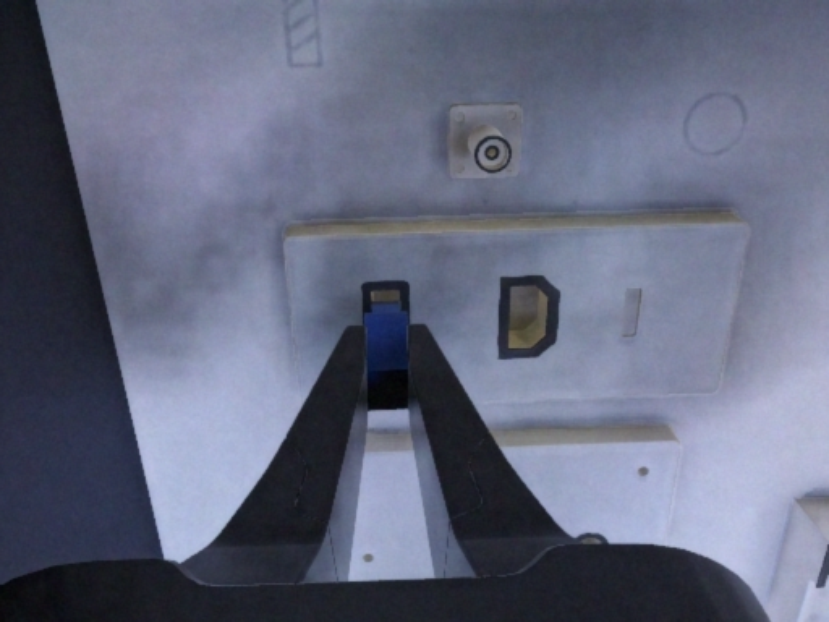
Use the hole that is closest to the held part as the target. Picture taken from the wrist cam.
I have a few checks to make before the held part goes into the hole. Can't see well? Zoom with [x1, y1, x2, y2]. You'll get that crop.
[260, 260, 470, 470]
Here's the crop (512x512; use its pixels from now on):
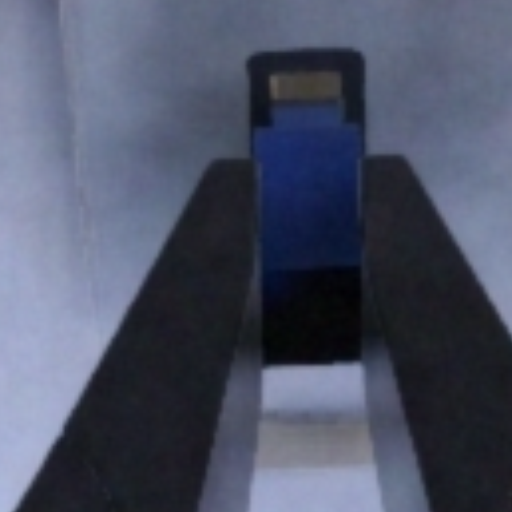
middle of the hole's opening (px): [309, 156]
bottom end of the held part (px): [311, 182]
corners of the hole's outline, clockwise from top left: [269, 73], [341, 70], [347, 235], [278, 237]
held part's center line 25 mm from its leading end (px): [313, 313]
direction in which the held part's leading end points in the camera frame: [-0.05, -0.42, 0.91]
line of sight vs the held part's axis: 26.7°
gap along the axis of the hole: 11.9 mm
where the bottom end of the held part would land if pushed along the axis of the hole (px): [311, 132]
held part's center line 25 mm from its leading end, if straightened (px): [310, 312]

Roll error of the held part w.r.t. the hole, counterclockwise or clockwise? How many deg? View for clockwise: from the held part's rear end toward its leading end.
counterclockwise, 0.6°

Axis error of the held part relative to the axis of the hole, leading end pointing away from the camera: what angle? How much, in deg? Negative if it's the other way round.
-0.2

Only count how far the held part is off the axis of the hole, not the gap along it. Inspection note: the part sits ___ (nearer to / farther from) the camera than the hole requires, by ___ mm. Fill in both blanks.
Nearer to, 2.8 mm

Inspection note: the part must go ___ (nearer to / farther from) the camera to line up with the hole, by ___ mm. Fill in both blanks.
Farther from, 2.8 mm
